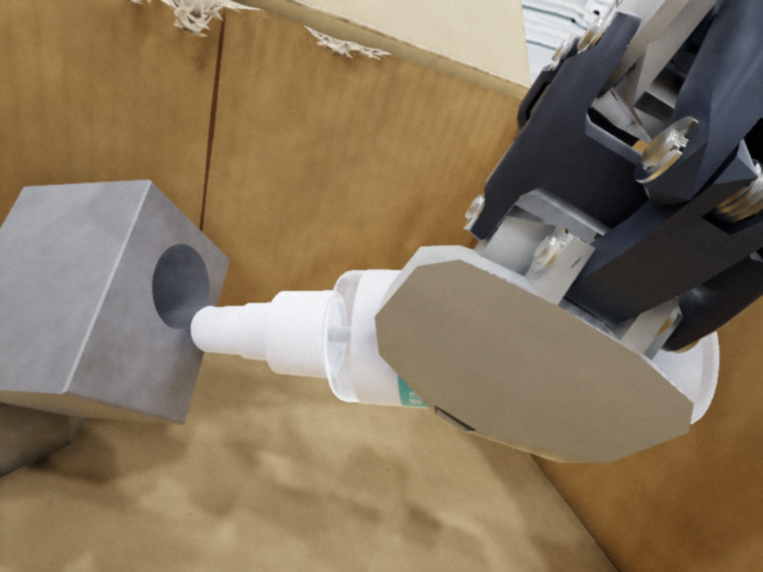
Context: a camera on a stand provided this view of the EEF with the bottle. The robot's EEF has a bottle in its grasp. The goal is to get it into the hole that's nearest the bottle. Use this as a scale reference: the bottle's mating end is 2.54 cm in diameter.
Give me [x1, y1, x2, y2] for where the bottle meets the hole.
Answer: [70, 170, 430, 530]
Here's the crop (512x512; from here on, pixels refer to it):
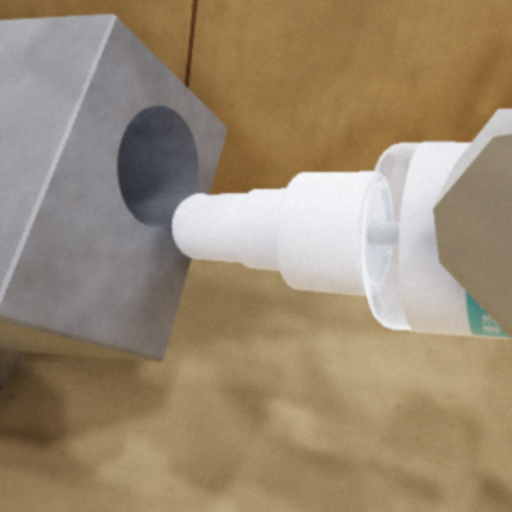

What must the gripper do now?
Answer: Shift the bottle 13.2 mm up in the image and 6.9 mm towards the camera. Then push it straight in.

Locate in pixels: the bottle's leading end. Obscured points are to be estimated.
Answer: (190, 225)

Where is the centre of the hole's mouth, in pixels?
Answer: (161, 166)

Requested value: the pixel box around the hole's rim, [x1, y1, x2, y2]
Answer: [117, 105, 198, 227]

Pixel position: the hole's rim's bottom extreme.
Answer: (159, 228)

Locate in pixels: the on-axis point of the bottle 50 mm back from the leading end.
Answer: (401, 234)

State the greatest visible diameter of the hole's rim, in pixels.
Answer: 122 px

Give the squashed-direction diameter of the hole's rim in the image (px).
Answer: 81 px

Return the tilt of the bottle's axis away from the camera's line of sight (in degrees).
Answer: 56 degrees

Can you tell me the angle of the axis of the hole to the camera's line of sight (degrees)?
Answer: 53 degrees

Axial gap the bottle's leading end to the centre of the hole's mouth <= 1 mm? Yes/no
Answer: No

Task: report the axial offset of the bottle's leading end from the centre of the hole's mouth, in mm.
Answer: 3.0 mm

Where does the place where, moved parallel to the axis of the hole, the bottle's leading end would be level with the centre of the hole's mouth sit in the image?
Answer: (179, 225)
